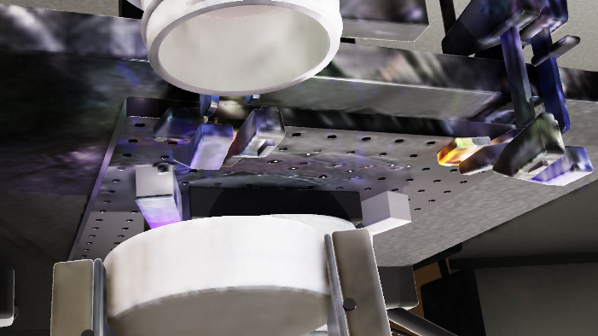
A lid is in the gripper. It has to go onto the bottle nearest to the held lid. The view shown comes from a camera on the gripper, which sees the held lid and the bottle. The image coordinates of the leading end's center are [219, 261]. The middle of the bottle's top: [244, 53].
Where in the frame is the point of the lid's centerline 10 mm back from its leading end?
[224, 317]

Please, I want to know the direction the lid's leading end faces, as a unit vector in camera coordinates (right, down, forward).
[-0.12, -0.89, 0.43]

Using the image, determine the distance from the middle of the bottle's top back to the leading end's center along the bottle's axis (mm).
36.4 mm

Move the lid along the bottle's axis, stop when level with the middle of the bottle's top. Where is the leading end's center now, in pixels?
[204, 77]

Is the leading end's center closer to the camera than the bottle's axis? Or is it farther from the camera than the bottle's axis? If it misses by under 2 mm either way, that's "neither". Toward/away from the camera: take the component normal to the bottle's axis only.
Farther

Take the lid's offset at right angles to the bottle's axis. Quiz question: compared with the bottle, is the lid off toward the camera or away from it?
Away from it

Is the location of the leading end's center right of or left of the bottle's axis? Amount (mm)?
Left, 8.0 mm

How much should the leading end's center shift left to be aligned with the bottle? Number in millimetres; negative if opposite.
-8.0

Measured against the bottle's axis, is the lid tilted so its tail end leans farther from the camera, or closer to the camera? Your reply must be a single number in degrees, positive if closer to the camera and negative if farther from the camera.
6

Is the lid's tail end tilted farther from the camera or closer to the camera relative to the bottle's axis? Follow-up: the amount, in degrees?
Closer, 6°
